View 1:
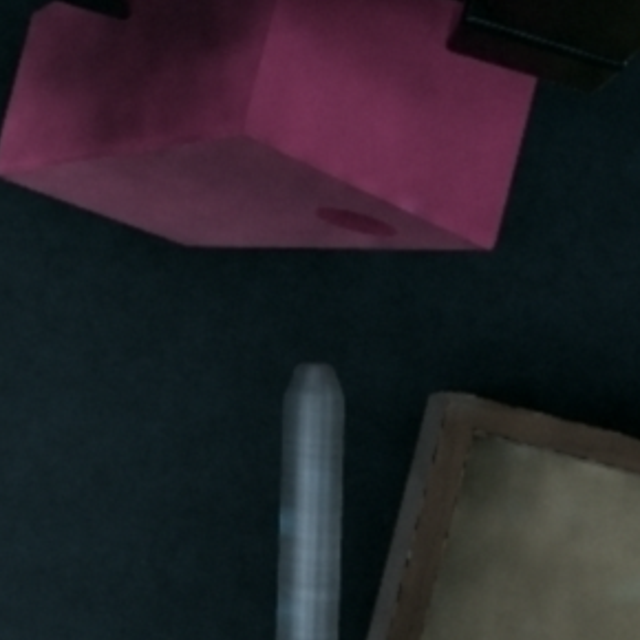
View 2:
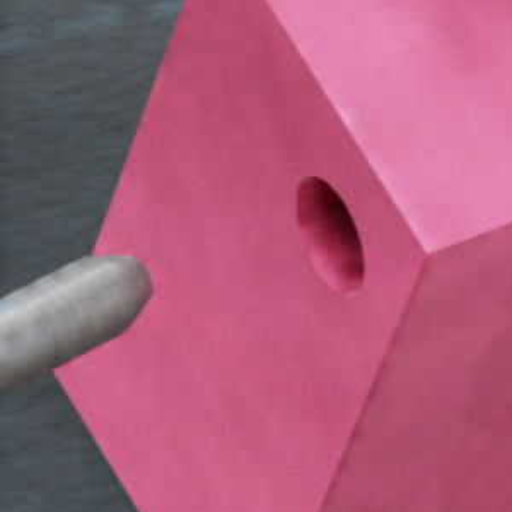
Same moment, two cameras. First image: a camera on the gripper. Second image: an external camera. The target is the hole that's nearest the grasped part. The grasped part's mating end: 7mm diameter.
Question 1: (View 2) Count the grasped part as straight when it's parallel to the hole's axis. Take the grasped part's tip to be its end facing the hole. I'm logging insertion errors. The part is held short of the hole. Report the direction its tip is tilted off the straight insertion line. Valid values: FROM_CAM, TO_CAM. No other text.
FROM_CAM

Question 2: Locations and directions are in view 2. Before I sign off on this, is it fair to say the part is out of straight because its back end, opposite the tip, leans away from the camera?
No

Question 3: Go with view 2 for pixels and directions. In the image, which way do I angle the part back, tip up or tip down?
Tip down

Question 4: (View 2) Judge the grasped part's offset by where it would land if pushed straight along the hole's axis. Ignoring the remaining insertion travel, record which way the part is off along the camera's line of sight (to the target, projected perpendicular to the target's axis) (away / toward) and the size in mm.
Toward, 0.8 mm

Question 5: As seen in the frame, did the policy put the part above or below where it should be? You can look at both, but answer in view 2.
Above
